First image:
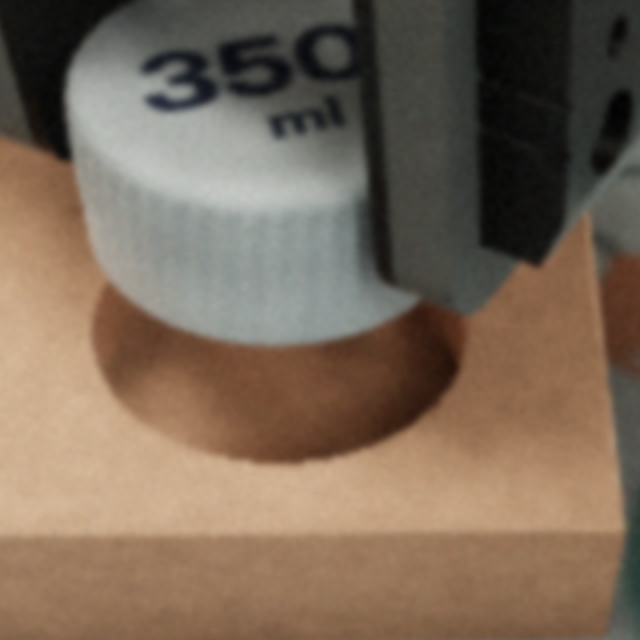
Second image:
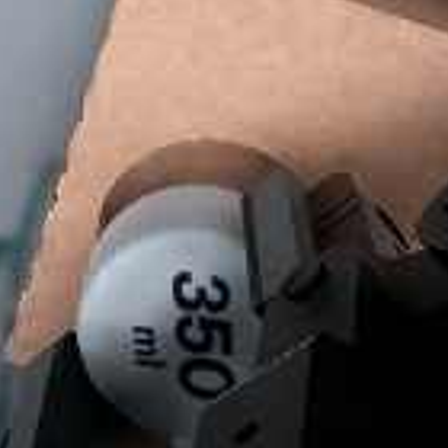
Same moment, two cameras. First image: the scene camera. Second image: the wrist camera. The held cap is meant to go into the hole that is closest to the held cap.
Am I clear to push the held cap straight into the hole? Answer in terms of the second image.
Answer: Yes. It's lined up and straight, so slide it straight in.
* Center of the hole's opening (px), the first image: [284, 323]
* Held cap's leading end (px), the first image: [280, 220]
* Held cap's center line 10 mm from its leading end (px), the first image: [272, 123]
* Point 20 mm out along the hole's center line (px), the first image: [273, 149]
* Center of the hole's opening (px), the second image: [209, 245]
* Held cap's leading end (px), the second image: [198, 287]
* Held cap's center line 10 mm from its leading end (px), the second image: [195, 322]
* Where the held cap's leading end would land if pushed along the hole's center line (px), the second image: [205, 245]
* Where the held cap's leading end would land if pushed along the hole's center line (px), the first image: [287, 327]
